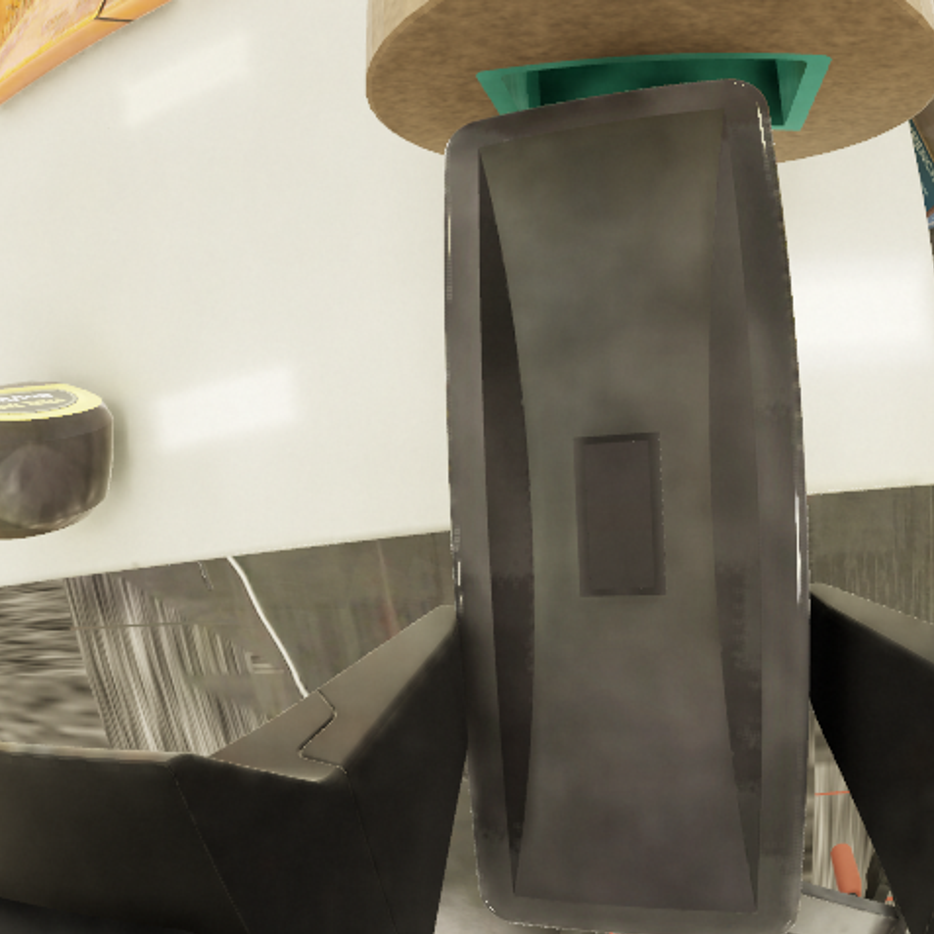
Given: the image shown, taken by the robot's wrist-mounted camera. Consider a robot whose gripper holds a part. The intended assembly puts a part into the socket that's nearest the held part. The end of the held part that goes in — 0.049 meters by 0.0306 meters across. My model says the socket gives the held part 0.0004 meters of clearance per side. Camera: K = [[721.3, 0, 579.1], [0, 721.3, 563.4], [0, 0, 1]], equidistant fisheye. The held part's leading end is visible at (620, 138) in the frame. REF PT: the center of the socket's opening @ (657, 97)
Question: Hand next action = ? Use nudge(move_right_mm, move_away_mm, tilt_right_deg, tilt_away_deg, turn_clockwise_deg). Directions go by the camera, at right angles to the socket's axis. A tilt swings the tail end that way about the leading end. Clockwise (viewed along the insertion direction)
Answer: nudge(6.7, 8.8, -1, 10, 8)

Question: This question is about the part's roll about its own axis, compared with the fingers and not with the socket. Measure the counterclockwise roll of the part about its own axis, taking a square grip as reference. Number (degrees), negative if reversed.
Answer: 17

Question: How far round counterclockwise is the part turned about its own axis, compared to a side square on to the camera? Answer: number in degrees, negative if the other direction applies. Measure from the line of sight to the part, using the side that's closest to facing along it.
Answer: 10

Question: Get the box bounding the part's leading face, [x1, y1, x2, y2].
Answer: [452, 72, 762, 195]

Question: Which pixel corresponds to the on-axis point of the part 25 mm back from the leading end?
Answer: (630, 277)

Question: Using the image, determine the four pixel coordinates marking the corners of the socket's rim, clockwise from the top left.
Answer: (498, 74), (813, 60), (783, 126), (532, 136)

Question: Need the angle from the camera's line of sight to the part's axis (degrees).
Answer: 60

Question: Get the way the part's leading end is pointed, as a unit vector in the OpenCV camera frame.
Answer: [-0.05, -1.00, -0.06]

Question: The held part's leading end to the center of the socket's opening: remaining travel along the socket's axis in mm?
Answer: 11.1 mm

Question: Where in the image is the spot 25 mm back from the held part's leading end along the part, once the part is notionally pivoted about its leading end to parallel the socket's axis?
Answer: (629, 283)

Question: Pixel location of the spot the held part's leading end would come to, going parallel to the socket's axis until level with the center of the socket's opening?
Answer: (616, 79)
